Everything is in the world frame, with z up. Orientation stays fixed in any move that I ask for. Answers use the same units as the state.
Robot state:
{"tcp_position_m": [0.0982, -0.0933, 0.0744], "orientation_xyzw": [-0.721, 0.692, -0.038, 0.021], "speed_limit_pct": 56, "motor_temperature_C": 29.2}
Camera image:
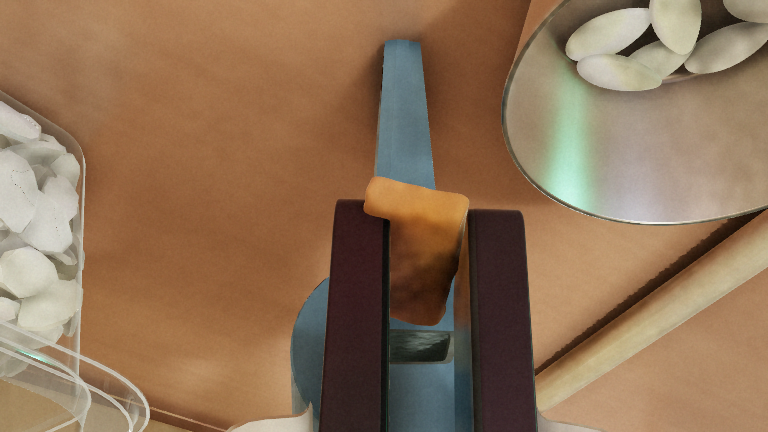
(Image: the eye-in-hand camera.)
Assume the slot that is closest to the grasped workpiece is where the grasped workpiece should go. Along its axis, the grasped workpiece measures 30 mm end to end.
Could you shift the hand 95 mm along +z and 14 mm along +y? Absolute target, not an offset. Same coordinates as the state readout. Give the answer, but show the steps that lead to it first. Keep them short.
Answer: Now at [0.0982, -0.0933, 0.0744]
Move by [0.0000, 0.0140, 0.0950]
x: 0.0982 + 0.0000 = 0.0982
y: -0.0933 + 0.0140 = -0.0793
z: 0.0744 + 0.0950 = 0.1694
=> [0.0982, -0.0793, 0.1694]
